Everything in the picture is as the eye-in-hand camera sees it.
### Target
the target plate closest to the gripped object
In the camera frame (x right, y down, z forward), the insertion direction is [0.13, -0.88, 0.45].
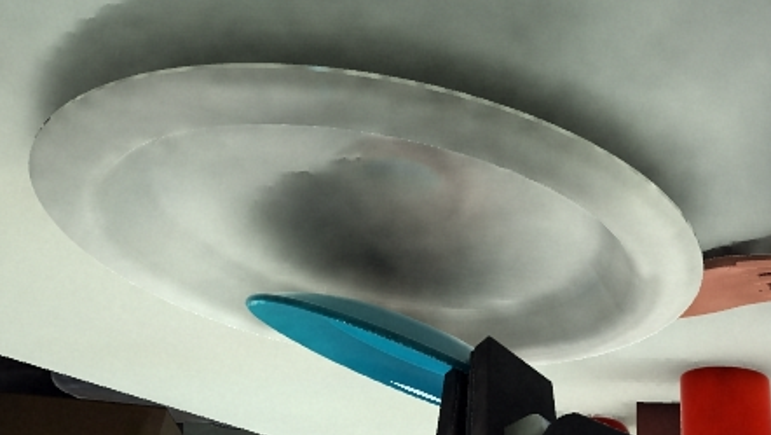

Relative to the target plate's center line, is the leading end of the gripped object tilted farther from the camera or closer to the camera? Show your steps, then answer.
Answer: If it were straight, the gripped object would be seen about 73° from end-on
It's seen about 80° from end-on
Its rear end leans 80 - 73 = 7° farther from the camera, so its leading end points closer to the camera
So: closer
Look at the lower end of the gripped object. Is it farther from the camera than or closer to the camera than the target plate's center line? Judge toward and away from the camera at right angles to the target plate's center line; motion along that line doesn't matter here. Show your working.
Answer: Leading end at (410, 339), target plate at (365, 279)
Gap along the axis ≈ 9.8 mm
Pushed straight in, it lands at (414, 308)
Its miss has a component of 21.7 px farther from the camera
Scale that way ≈ 1.17 px/mm
Offset = 21.7 / 1.17 = 18.5 mm
So: farther
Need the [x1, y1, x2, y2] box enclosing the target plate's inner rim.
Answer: [88, 127, 636, 357]
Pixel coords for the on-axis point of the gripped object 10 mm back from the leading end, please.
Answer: (397, 370)
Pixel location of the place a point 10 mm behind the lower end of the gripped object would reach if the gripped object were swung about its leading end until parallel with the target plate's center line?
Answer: (405, 372)
